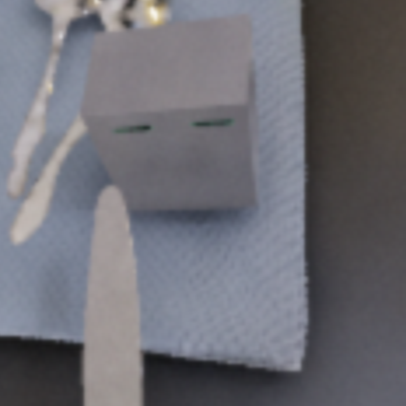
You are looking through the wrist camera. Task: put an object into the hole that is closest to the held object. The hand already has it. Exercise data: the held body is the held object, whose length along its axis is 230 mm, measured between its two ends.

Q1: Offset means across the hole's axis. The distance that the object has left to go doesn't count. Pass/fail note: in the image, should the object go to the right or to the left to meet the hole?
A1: To the right

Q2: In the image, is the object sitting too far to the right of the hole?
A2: No

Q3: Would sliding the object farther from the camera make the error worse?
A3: Yes

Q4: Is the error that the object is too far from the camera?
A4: Yes

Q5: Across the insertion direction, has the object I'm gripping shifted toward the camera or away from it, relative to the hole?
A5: It has shifted away from the camera.

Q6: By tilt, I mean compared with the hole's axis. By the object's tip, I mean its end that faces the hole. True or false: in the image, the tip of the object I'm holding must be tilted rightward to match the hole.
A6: True
